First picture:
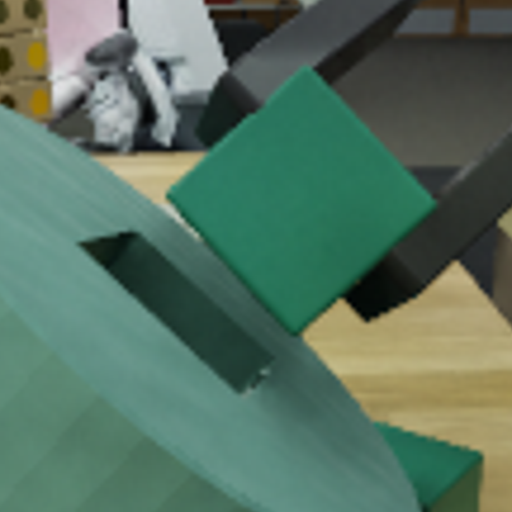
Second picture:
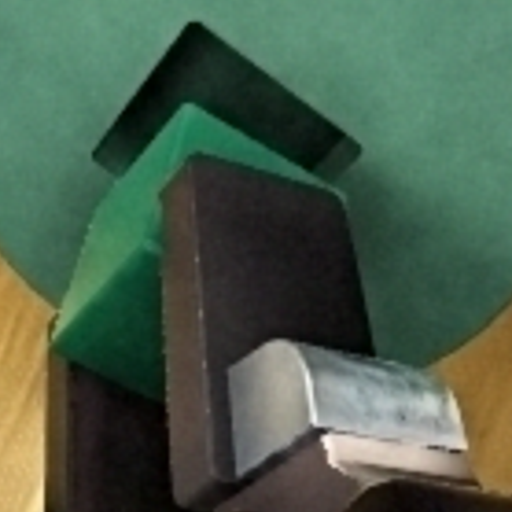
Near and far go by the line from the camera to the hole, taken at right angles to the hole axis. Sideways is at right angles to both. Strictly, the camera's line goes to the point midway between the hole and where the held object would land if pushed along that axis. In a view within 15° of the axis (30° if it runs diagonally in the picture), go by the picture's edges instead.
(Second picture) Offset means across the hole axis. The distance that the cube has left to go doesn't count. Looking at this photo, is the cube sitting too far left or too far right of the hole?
It's sitting too far right.

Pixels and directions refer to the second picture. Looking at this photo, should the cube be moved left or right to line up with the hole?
It should be moved left.

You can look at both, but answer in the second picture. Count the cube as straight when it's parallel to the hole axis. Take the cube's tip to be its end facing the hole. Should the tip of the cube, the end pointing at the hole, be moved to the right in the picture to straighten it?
Yes

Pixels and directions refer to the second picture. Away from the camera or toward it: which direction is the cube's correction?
Toward the camera.

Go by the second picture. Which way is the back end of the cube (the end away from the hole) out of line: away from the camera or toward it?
Away from the camera

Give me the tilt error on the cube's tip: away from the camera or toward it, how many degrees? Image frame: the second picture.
Toward the camera, 7°

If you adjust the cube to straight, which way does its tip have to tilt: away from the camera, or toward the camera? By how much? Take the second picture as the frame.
Away from the camera, 7 degrees
